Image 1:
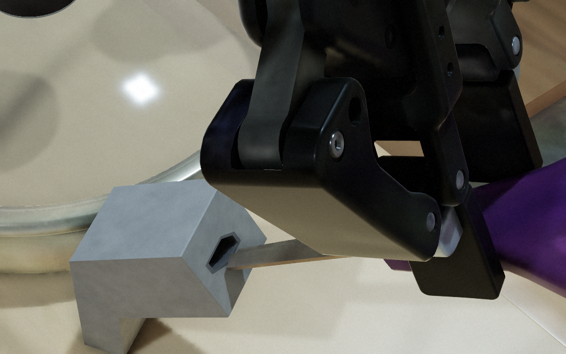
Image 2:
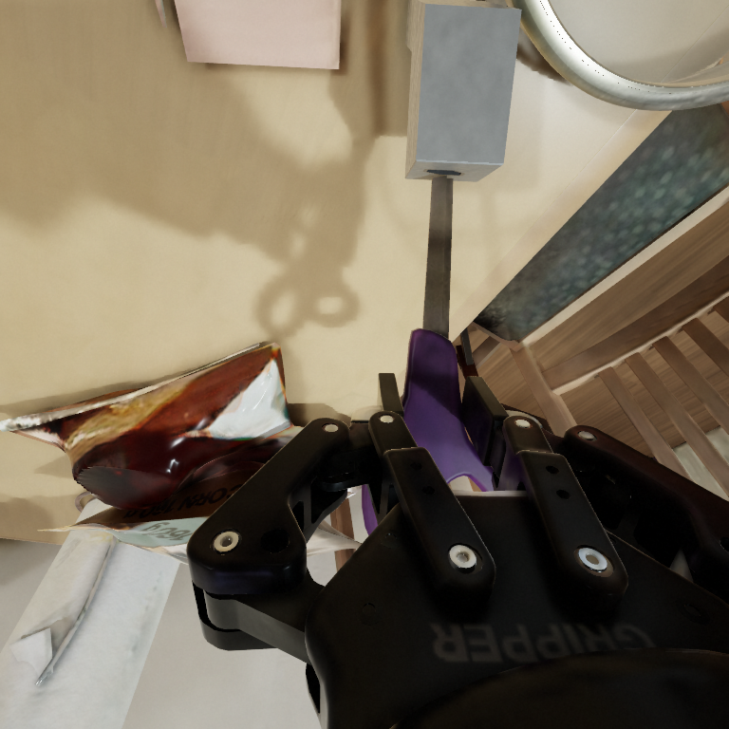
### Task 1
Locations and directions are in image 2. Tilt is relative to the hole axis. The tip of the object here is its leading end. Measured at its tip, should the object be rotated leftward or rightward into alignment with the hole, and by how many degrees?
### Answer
Rightward, 3°

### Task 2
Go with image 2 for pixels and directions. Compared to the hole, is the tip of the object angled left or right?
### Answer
Left.

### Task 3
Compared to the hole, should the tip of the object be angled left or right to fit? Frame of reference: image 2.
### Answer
Right.

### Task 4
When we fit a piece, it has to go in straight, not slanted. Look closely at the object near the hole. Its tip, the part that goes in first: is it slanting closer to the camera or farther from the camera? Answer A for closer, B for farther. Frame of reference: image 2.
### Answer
B

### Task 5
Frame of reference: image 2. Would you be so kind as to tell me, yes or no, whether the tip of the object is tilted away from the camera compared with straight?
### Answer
Yes

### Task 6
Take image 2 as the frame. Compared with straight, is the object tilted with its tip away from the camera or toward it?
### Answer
It's tilted with its tip away from the camera.

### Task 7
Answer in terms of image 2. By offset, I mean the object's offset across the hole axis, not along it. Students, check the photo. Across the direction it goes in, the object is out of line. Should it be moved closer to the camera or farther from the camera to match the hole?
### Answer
Closer

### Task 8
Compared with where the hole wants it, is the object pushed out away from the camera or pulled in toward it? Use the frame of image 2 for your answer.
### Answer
Pushed out
